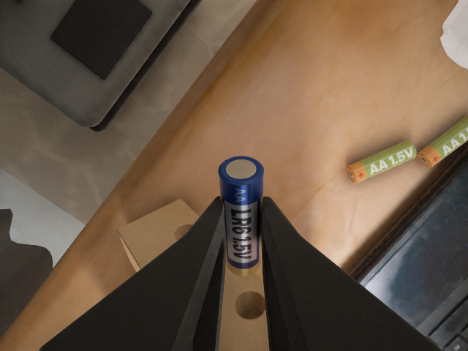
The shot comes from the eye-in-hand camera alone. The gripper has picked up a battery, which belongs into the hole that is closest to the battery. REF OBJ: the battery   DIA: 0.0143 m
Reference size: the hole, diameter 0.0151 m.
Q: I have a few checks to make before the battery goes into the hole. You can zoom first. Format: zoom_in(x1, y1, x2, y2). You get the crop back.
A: zoom_in(110, 91, 370, 351)
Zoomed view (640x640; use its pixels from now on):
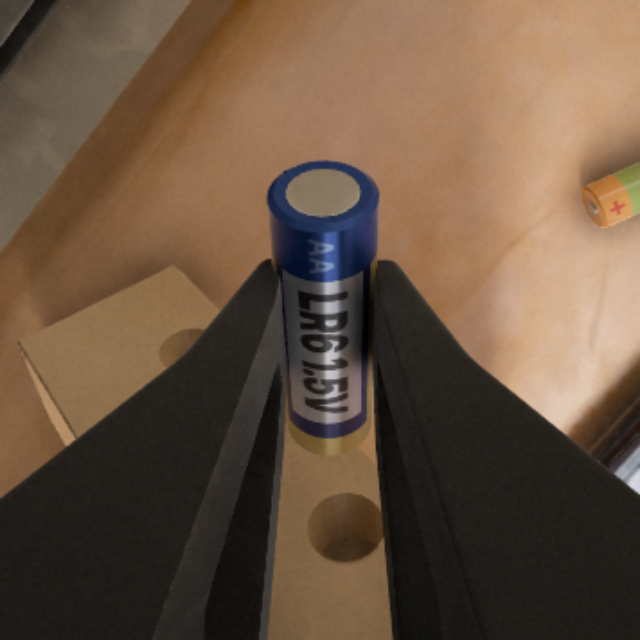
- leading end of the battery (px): (329, 421)
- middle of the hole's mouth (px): (345, 526)
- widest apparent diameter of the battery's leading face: 85 px
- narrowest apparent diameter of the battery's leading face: 73 px
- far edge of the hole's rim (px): (340, 493)
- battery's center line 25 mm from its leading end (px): (326, 323)
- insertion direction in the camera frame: [0.12, 0.82, 0.56]
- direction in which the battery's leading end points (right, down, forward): [0.04, 0.76, 0.65]
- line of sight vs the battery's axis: 34°
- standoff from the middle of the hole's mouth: 33.5 mm
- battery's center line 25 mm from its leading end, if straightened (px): (312, 310)
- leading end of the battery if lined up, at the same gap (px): (328, 408)
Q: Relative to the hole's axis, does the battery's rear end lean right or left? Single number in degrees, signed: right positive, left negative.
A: 4
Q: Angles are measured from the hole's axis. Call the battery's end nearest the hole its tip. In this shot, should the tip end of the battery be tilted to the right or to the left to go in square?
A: It should be tilted to the right.
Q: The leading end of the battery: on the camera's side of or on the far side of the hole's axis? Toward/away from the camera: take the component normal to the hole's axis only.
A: camera's side
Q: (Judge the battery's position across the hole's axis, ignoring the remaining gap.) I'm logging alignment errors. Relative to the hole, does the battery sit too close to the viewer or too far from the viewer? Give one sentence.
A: It sits too close to the viewer.
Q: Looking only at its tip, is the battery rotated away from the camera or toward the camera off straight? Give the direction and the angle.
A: Away from the camera, 7°
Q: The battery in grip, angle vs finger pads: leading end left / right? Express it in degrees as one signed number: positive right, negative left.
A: 0
